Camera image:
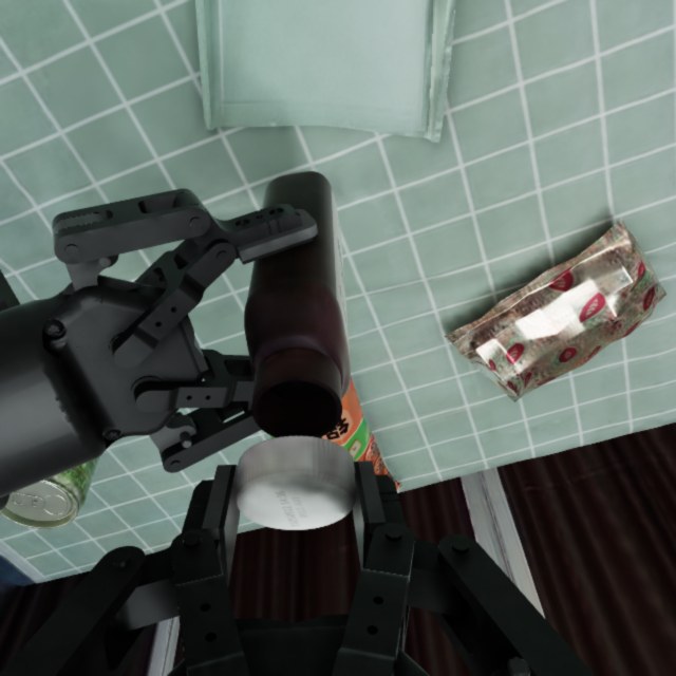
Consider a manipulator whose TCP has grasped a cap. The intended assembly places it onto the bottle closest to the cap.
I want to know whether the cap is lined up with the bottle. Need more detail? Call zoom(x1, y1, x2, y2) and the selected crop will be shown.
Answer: zoom(190, 320, 400, 530)
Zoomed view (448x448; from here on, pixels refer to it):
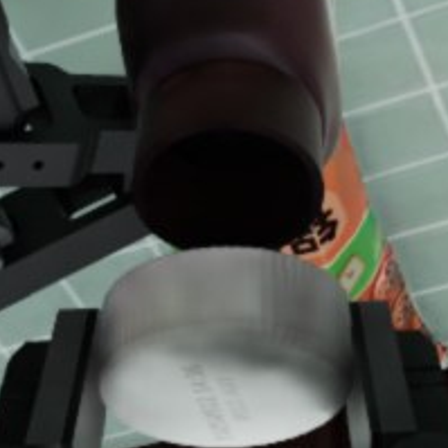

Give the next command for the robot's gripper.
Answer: Tilt the cap's rear end 12° towards the camera, pivoting on its leading end. Shift the cap 5.2 mm towards the camera. Then slide it straight on.

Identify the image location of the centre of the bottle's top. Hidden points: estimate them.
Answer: (227, 193)

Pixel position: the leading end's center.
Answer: (227, 309)

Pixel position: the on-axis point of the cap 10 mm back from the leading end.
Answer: (226, 364)

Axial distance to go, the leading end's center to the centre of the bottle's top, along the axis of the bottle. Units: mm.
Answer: 22.3 mm

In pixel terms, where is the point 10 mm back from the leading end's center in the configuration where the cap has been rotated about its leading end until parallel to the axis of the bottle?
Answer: (226, 357)

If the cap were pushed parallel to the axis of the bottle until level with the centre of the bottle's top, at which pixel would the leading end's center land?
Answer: (229, 214)
